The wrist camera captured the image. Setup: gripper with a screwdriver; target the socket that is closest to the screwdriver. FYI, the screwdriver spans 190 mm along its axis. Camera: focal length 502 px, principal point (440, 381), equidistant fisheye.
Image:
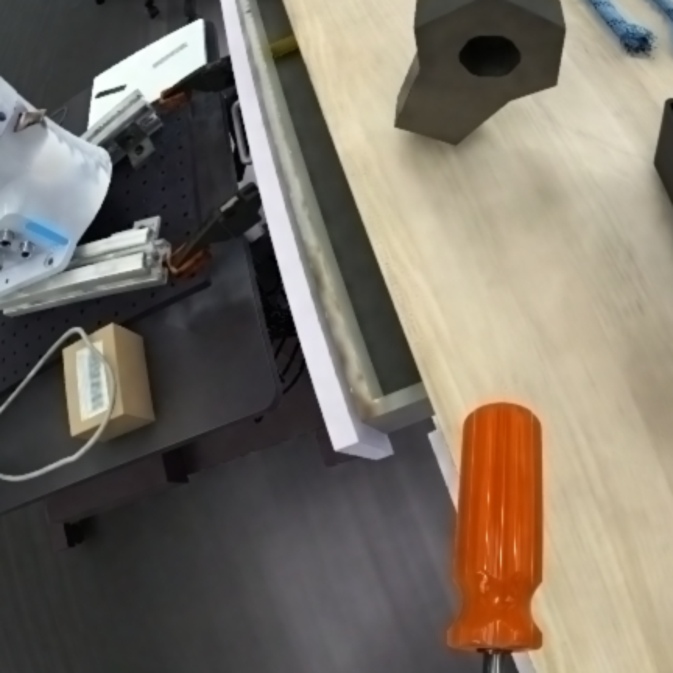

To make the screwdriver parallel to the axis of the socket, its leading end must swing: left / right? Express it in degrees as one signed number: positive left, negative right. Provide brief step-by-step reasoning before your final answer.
Leading end at (502, 417)
50 mm back along its center line: (499, 545)
If it were straight, that would be at (499, 549)
The difference has a component of 1.2 px left
At about 2.82 px/mm, that's 1.2 / 2.82 = 0.4 mm
Its back end leans asin(0.4 / 50) = 0° that way
Answer: 0
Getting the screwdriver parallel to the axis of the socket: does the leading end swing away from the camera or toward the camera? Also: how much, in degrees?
Toward, 23 degrees
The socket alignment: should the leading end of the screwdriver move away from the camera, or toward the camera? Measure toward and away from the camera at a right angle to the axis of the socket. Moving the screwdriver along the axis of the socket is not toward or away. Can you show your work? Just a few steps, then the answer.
Leading end at (502, 417), socket at (489, 57)
Gap along the axis ≈ 192.2 mm
Pushed straight in, it lands at (494, 52)
Its miss has a component of 4.8 px toward the camera
Scale that way ≈ 1.31 px/mm
Offset = 4.8 / 1.31 = 3.7 mm
Answer: Away
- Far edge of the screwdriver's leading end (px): (501, 433)
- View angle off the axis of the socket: 42 degrees
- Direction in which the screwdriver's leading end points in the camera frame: [0.08, -0.83, 0.56]
